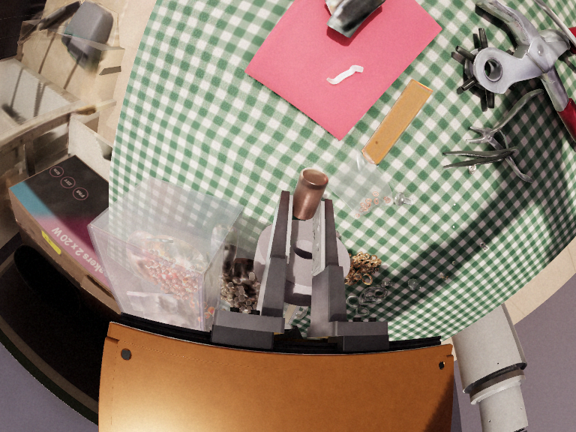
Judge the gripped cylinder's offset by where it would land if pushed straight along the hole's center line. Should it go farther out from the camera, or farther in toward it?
Farther out from the camera, 5.0 mm.
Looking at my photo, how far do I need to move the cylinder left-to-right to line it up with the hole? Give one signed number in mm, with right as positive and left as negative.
+10.4 mm
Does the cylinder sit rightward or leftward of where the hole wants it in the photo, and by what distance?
Leftward, 10.4 mm
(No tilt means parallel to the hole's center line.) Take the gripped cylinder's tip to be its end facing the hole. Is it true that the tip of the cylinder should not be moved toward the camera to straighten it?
No
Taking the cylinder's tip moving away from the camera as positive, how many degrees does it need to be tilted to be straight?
-9.2°
